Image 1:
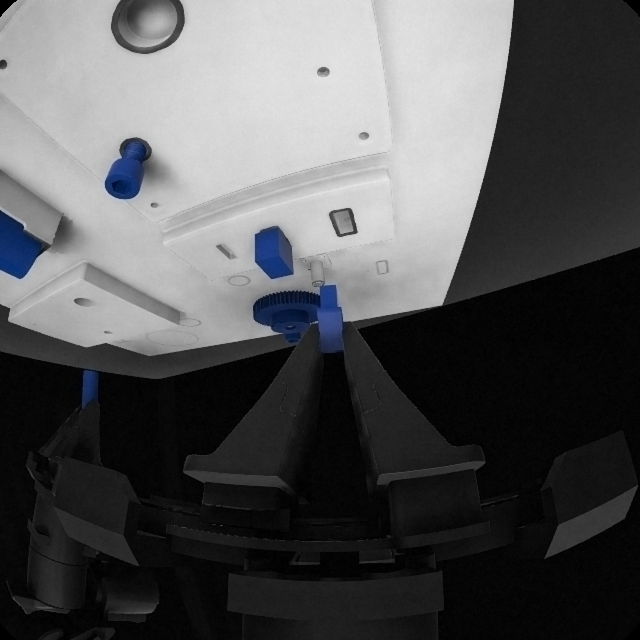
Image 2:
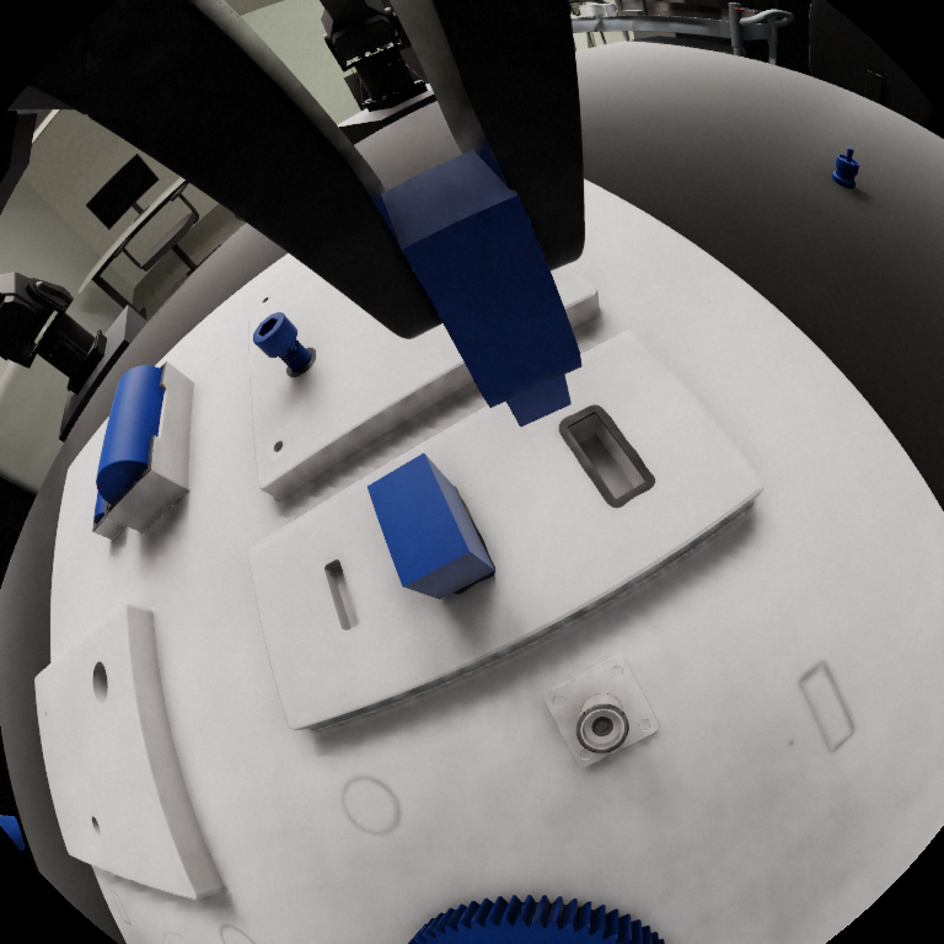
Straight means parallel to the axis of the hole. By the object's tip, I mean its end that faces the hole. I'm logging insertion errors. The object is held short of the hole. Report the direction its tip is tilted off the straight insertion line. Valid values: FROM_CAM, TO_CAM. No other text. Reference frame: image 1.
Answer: TO_CAM
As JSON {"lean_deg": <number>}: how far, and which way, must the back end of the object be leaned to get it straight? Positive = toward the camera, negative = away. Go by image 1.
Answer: {"lean_deg": 7}
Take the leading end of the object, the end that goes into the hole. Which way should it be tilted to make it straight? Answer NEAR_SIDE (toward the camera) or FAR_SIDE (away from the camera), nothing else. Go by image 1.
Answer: FAR_SIDE
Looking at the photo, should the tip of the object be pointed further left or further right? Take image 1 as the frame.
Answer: It should be pointed further left.
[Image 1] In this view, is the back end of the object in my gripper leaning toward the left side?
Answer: Yes
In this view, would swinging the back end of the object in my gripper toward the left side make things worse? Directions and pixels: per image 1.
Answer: Yes
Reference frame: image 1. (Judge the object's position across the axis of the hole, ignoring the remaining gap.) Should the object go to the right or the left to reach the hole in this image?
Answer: The right
